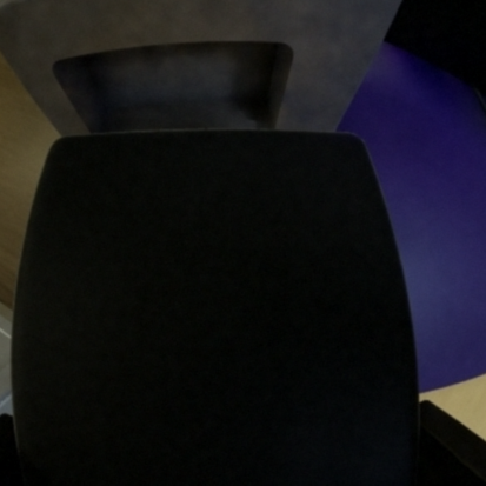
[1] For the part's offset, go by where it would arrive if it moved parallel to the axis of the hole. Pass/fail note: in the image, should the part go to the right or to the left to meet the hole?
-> To the left
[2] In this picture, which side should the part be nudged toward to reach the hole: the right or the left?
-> It should be nudged toward the left.
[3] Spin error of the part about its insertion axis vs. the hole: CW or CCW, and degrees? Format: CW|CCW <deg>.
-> CW 2
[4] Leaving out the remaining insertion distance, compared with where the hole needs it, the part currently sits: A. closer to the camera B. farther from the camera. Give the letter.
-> A
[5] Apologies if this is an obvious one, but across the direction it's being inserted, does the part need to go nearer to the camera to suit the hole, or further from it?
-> further
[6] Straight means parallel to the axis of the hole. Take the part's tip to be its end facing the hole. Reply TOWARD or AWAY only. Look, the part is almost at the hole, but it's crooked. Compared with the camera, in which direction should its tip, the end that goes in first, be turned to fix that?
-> TOWARD
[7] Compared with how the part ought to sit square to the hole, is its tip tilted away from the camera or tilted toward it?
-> Away from the camera
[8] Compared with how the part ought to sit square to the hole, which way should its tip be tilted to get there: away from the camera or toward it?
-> Toward it
